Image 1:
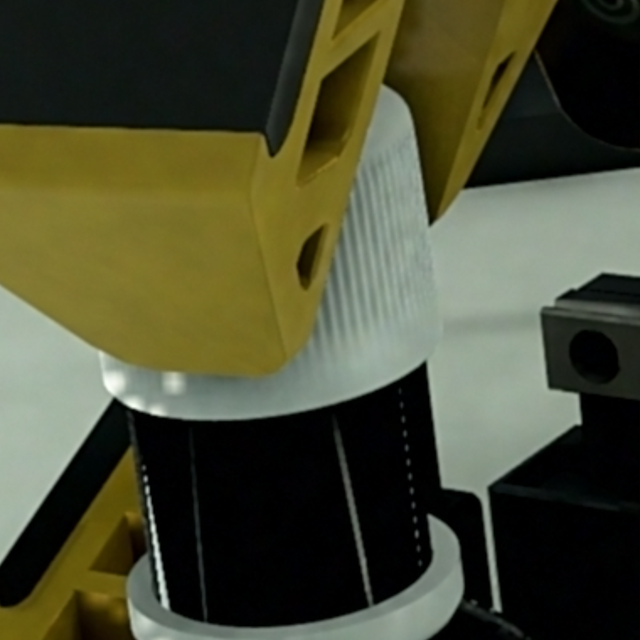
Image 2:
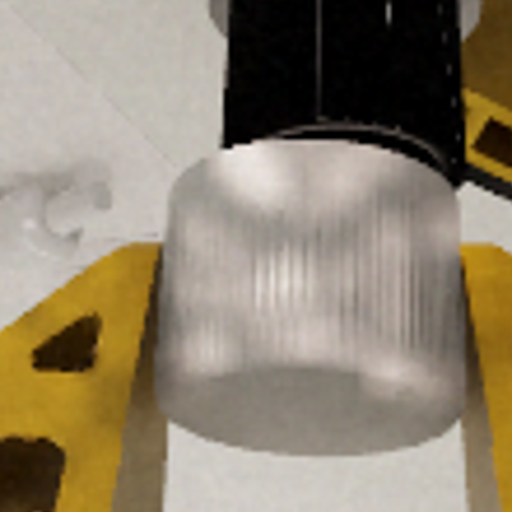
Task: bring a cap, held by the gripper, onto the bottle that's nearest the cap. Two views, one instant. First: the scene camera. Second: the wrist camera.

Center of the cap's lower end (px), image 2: (313, 205)
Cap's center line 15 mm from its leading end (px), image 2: (310, 364)
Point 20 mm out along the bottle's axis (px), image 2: (341, 388)
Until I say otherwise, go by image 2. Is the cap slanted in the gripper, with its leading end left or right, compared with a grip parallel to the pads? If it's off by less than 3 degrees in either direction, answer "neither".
neither
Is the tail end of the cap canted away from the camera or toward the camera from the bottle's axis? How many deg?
Toward, 1.0 degrees
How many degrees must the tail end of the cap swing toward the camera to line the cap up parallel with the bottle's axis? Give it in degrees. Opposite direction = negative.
-1.0
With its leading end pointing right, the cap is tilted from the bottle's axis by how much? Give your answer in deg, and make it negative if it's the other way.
0.1
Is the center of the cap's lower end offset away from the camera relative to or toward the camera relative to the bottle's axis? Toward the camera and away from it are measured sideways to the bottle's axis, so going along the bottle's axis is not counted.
Away
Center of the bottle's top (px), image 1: (264, 366)
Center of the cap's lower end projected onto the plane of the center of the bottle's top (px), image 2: (313, 182)
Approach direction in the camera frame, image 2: [0.04, -0.81, 0.58]
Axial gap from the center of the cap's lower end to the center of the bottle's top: 2.3 mm
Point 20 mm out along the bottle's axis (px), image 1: (232, 134)
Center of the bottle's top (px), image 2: (342, 172)
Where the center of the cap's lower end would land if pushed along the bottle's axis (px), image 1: (276, 380)
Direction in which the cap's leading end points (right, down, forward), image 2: [0.04, -0.80, 0.60]
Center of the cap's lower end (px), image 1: (272, 353)
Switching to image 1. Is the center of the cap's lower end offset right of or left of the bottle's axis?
Right
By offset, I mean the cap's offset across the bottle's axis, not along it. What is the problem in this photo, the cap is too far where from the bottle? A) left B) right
B
